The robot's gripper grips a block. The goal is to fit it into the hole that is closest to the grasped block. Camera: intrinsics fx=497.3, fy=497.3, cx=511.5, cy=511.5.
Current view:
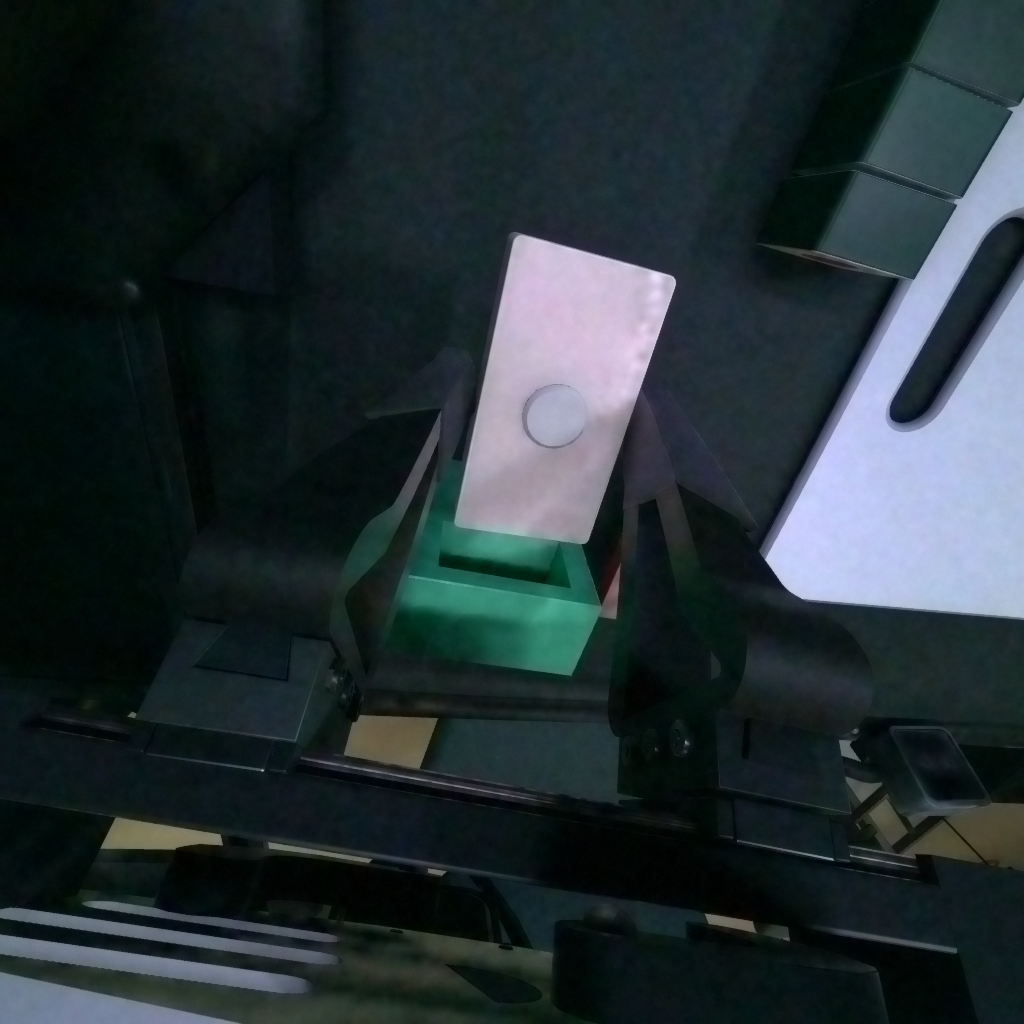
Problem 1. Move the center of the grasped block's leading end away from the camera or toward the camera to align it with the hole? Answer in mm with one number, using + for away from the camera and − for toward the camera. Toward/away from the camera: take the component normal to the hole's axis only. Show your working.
Leading end at (516, 517), hole at (504, 552)
Gap along the axis ≈ 20.3 mm
Pushed straight in, it lands at (500, 571)
Its miss has a component of 19.2 px toward the camera
Scale that way ≈ 1.77 px/mm
Offset = 19.2 / 1.77 = 10.8 mm
So: 10.8
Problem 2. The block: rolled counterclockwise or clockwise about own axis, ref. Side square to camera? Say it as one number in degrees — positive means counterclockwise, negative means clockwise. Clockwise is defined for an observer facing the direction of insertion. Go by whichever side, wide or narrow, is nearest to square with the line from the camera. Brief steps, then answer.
Across its leading end, its midline runs from (454, 506) to (576, 528)
Square to the camera, that would run from (456, 500) to (577, 534)
So it's rolled about 12° counterclockwise
So: 12
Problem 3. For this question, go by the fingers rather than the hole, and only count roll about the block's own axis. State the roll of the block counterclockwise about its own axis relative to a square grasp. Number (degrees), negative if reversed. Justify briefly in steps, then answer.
Across its leading end, its midline runs from (454, 506) to (576, 528)
Square in the fingers, that would run from (454, 504) to (577, 531)
So it's rolled about 5° counterclockwise
So: 5
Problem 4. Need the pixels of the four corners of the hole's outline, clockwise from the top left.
(443, 520), (559, 541), (571, 588), (438, 566)
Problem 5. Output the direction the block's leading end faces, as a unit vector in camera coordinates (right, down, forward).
[-0.23, 0.84, 0.48]
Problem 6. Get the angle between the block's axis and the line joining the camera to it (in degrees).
61 deg
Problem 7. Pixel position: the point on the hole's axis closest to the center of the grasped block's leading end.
(520, 501)
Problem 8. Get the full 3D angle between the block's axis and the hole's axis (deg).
1 deg
